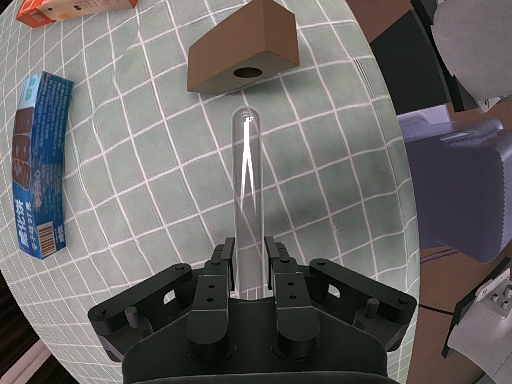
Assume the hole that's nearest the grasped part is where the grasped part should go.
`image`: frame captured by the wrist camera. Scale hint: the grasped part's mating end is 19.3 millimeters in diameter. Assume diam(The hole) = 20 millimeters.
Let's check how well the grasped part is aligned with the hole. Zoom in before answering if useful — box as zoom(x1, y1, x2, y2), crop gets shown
zoom(120, 0, 340, 220)
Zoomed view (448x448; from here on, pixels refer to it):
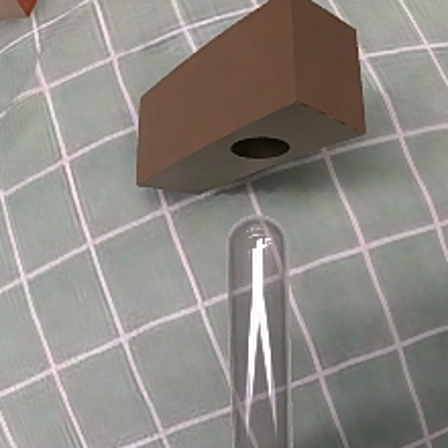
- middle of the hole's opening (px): [260, 148]
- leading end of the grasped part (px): [256, 215]
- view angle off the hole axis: 68°
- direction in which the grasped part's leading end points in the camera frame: [-0.02, -0.99, -0.15]
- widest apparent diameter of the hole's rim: 60 px
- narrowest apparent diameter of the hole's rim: 22 px
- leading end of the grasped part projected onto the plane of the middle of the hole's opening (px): [254, 143]
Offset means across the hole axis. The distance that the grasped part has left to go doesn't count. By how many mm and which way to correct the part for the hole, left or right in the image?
1.7 mm right
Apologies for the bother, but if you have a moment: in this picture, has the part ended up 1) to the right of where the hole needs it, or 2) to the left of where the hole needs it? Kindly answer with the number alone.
2
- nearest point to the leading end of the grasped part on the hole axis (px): [261, 219]
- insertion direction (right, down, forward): [-0.03, -0.99, -0.15]
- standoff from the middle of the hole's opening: 25.3 mm
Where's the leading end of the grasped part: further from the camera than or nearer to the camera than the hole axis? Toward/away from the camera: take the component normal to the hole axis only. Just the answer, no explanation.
nearer
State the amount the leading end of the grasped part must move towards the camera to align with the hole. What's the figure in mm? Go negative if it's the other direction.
-4.8
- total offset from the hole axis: 5.1 mm
